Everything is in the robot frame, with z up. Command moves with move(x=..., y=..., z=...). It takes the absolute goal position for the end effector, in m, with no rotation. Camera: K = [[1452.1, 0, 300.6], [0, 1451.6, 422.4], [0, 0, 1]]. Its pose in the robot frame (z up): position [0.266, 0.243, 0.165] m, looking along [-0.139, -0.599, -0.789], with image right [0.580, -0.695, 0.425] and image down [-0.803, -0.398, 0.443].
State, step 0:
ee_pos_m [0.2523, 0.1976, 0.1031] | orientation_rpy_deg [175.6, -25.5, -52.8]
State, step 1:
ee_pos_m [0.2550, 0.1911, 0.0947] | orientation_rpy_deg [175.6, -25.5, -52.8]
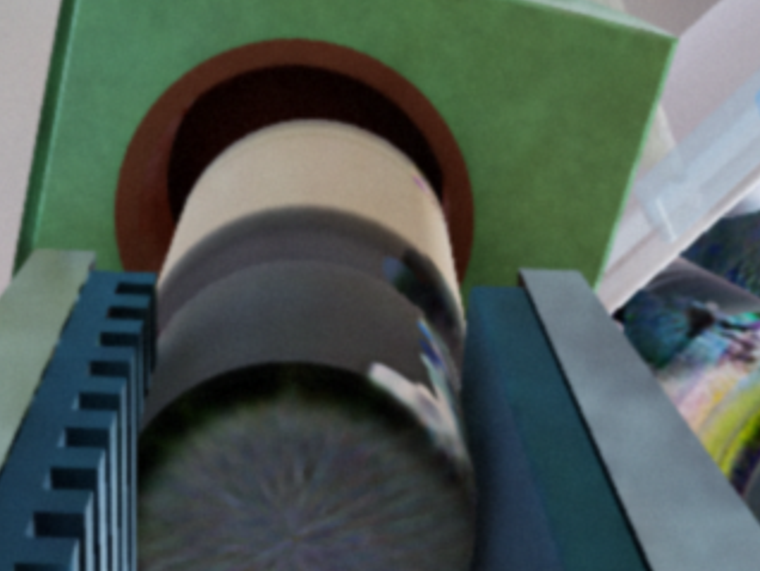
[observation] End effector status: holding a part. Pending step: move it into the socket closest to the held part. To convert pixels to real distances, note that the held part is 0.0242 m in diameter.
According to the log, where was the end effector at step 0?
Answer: [0.2523, 0.1976, 0.1031]
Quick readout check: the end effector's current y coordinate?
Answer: 0.1911 m
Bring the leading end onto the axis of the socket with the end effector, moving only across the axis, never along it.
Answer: move(x=0.2554, y=0.1935, z=0.0935)
